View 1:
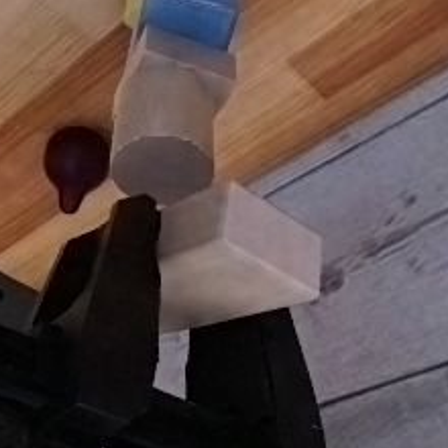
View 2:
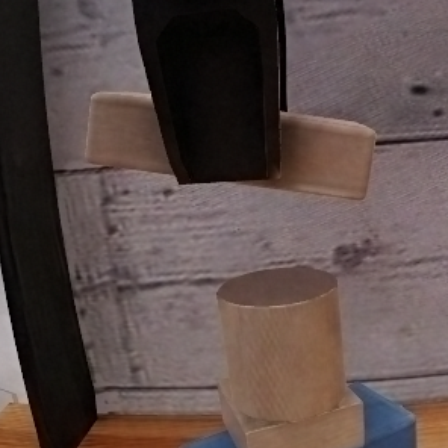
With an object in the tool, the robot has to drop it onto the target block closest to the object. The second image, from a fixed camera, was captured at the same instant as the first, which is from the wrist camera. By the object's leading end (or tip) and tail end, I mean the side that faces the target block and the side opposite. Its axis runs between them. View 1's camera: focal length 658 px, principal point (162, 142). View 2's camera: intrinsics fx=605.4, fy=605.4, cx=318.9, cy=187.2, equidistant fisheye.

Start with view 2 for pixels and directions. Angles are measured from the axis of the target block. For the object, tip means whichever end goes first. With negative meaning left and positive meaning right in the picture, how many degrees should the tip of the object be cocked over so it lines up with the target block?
13°
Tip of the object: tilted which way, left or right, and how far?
13° to the left
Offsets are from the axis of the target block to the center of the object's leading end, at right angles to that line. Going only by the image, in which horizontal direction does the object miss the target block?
Leftward
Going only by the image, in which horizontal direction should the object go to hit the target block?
Rightward
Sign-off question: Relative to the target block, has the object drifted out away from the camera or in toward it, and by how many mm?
Out away from the camera, 1.9 mm
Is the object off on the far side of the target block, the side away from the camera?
Yes
